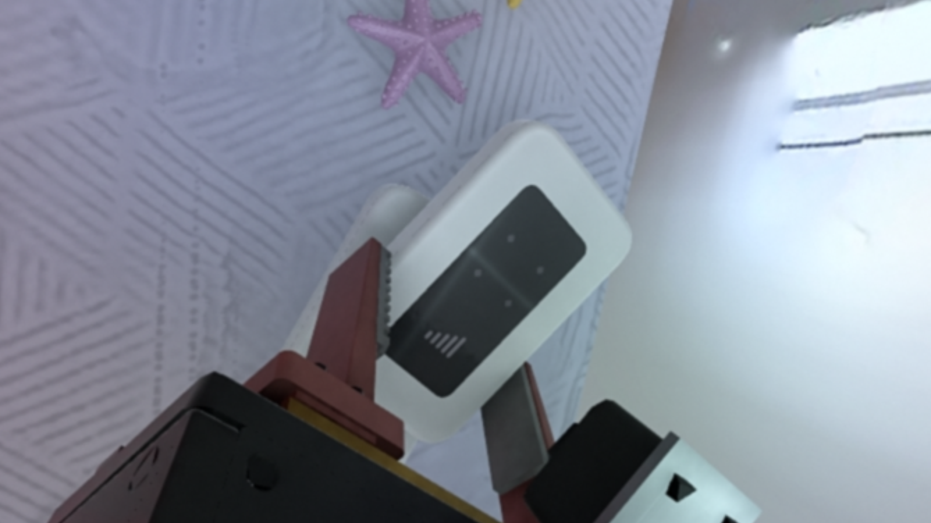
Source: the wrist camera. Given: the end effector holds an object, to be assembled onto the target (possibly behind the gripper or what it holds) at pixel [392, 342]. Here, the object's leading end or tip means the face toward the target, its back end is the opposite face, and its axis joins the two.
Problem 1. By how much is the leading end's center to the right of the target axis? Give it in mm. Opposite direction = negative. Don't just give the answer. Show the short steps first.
Leading end at [468, 280], target at [392, 342]
Gap along the axis ≈ 12.4 mm
Pushed straight on, it lands at [453, 272]
Its miss has a component of 60.8 px right
Scale that way ≈ 2.76 px/mm
Offset = 60.8 / 2.76 = 22.0 mm
Final answer: 22.0
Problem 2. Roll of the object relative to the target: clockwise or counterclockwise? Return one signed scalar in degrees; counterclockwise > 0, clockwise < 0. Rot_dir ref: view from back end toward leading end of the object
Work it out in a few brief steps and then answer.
Across its leading end, its midline runs from [366, 386] to [571, 172]
Matched to the target, that would run from [390, 400] to [551, 153]
So it's rolled about 12° clockwise
Final answer: -12
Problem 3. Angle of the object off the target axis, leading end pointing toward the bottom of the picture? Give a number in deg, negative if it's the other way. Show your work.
Leading end at [468, 280]
10 mm back along its center line: [480, 290]
If it were straight, that would be at [482, 287]
The difference has a component of 3.4 px toward the bottom of the picture
At about 3.17 px/mm, that's 3.4 / 3.17 = 1.1 mm
Its back end leans asin(1.1 / 10) = 6° that way, so its leading end points toward the top of the picture
Final answer: -6
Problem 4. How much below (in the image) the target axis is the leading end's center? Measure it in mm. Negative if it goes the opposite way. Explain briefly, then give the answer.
Leading end at [468, 280], target at [392, 342]
Gap along the axis ≈ 12.4 mm
Pushed straight on, it lands at [453, 272]
Its miss has a component of 63.8 px toward the top of the picture
Scale that way ≈ 2.83 px/mm
Offset = 63.8 / 2.83 = 22.5 mm
Final answer: -22.5
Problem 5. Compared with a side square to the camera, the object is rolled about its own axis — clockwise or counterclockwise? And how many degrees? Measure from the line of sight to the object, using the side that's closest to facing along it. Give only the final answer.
clockwise, 3°
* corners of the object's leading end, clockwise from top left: [519, 106], [617, 231], [425, 430], [299, 335]
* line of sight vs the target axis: 26°
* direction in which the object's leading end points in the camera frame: [-0.30, -0.30, 0.91]
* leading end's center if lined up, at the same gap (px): [404, 355]
